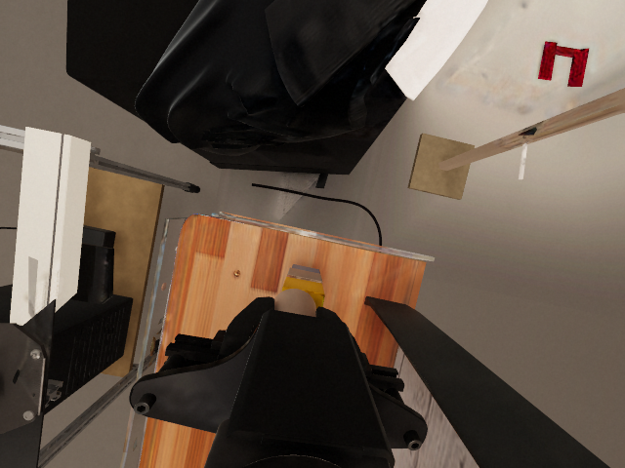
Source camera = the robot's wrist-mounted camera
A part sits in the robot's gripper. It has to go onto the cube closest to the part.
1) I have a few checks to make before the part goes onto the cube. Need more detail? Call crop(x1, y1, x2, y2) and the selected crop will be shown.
crop(250, 240, 380, 370)
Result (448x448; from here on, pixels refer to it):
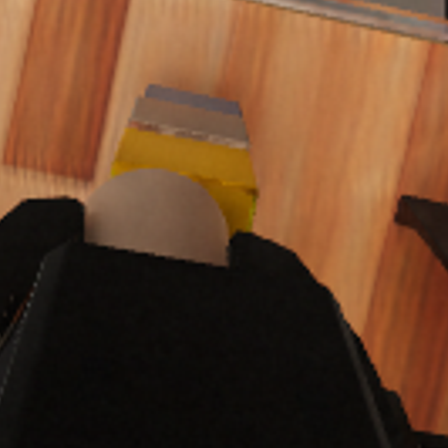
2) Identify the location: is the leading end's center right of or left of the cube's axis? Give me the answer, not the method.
Left
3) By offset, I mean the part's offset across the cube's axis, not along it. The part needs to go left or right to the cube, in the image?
Right
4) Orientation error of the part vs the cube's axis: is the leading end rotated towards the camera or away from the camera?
Towards
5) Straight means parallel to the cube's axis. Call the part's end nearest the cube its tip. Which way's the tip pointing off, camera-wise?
Toward the camera.
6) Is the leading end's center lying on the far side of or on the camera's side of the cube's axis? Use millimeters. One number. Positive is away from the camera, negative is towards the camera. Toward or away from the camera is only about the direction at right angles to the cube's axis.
-3.3
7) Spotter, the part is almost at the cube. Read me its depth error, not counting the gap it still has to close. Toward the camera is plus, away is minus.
+3.3 mm
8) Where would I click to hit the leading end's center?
(150, 237)
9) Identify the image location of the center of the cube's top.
(173, 245)
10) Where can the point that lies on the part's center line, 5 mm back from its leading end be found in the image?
(149, 252)
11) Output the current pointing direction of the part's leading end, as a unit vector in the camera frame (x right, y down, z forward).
[-0.03, -0.22, 0.97]
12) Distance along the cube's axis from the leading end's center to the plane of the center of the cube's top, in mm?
4.9 mm
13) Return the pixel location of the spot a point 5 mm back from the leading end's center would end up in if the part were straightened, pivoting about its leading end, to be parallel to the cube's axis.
(149, 247)
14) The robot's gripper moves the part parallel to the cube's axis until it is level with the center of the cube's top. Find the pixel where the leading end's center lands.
(152, 227)
